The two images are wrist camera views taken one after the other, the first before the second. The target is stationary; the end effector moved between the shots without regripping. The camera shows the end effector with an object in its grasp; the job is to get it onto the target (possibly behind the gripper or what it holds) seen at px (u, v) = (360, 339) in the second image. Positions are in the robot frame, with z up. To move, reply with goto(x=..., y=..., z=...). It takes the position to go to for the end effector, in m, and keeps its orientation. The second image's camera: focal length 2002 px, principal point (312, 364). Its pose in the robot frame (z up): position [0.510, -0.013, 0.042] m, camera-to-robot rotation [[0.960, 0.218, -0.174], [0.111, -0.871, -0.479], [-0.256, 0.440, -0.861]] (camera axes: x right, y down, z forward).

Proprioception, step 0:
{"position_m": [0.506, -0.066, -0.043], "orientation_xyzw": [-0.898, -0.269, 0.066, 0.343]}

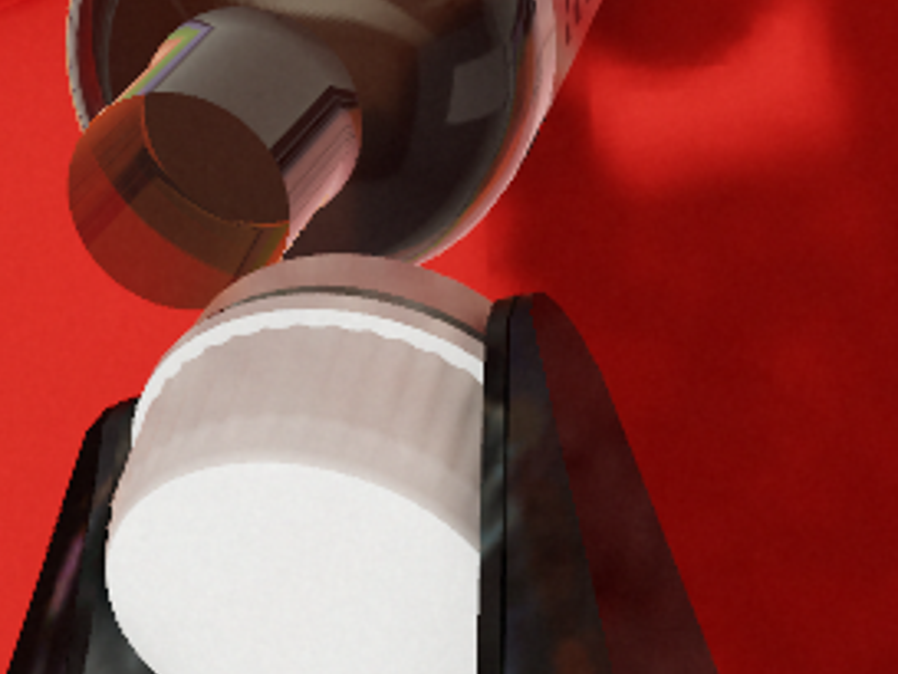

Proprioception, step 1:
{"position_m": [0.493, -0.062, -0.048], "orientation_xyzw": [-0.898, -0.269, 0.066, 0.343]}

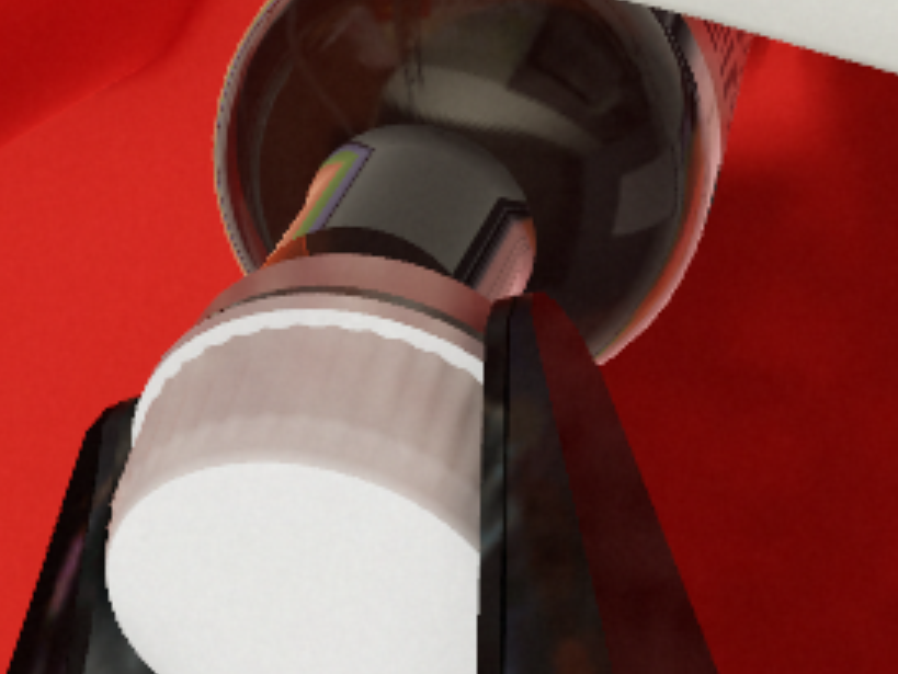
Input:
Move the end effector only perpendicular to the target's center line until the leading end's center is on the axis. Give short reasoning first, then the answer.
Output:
Now at [0.493, -0.062, -0.048]
Move by [-0.003, -0.002, 0.000]
x: 0.493 - 0.003 = 0.490
y: -0.062 - 0.002 = -0.064
z: -0.048 + 0.000 = -0.048
=> goto(x=0.490, y=-0.064, z=-0.048)
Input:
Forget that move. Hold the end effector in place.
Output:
goto(x=0.493, y=-0.062, z=-0.048)
